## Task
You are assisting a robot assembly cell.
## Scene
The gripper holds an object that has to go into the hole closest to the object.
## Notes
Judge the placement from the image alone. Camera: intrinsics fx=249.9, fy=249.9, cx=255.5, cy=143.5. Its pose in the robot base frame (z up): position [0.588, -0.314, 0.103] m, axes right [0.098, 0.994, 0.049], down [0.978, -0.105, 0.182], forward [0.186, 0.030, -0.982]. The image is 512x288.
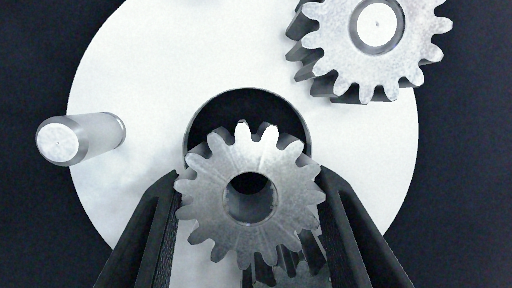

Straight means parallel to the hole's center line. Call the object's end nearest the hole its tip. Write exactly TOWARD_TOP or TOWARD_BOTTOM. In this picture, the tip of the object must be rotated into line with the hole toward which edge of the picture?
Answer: TOWARD_TOP
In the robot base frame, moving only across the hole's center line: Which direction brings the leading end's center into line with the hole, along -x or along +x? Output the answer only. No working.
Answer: -x
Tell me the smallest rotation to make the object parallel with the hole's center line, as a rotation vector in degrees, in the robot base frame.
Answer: [0, 4, 0]
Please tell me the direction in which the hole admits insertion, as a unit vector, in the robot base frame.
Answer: [0.00, 0.00, -1.00]
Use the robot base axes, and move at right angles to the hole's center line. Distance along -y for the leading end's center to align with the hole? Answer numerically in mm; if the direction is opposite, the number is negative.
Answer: -0.6
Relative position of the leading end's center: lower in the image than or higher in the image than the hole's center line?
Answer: lower
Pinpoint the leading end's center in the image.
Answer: (248, 175)
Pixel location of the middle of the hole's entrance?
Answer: (247, 153)
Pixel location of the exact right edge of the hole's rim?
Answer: (311, 152)
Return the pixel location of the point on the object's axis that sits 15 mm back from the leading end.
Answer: (249, 186)
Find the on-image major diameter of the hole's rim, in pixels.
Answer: 128
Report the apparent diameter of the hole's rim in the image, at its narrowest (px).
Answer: 124
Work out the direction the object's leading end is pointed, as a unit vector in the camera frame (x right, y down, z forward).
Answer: [-0.04, -0.12, 0.99]
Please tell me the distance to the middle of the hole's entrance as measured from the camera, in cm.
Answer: 9.8 cm
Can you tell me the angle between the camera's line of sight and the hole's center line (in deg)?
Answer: 13
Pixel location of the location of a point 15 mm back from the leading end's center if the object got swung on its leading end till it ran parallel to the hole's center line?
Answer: (249, 189)
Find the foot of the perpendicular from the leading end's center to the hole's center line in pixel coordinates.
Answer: (248, 156)
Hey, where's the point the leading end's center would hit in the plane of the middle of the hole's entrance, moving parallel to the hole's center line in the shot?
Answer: (248, 172)
